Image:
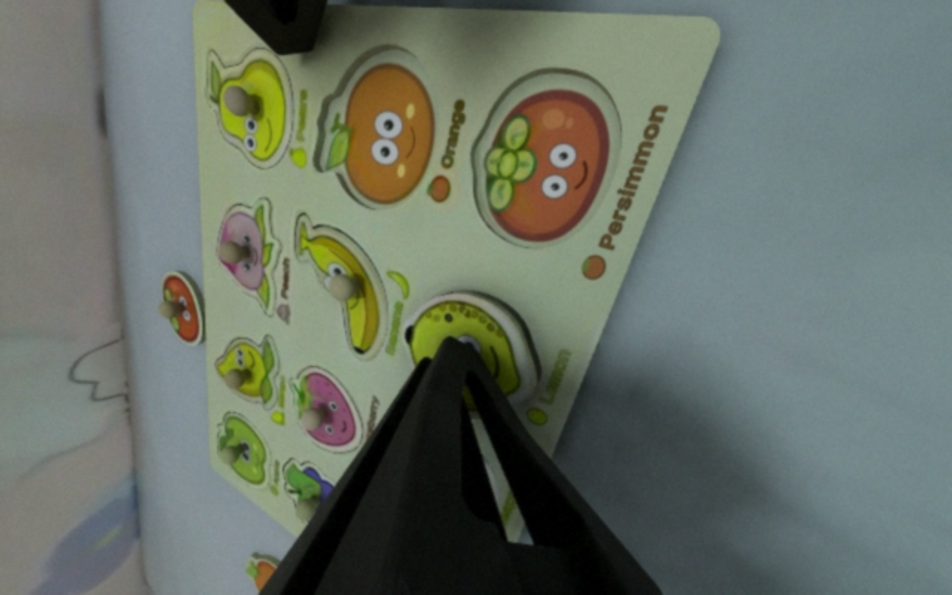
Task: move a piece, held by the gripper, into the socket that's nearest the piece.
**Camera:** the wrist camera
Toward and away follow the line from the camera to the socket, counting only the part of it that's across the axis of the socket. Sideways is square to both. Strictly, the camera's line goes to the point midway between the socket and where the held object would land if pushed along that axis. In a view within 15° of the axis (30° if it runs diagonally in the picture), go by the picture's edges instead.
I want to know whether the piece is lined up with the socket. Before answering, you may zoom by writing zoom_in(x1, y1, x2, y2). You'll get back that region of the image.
zoom_in(390, 230, 640, 480)
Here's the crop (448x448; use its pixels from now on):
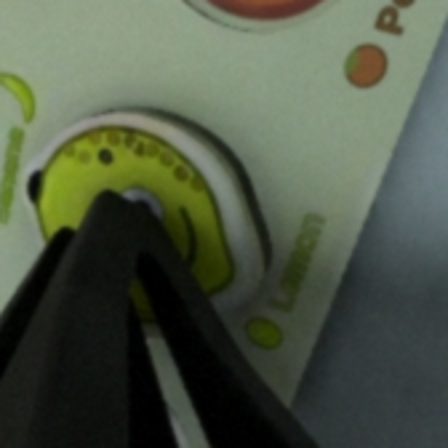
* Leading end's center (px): [137, 221]
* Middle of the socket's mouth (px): [146, 214]
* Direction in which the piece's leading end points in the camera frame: [0.42, -0.14, 0.90]
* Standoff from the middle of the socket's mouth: 4.4 mm
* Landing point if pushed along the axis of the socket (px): [145, 214]
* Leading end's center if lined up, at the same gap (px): [138, 221]

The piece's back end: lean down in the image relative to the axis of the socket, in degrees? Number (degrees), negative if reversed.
-4

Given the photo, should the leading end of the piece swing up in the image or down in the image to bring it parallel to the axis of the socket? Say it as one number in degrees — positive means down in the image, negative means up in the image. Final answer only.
-4
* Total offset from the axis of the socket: 0.2 mm
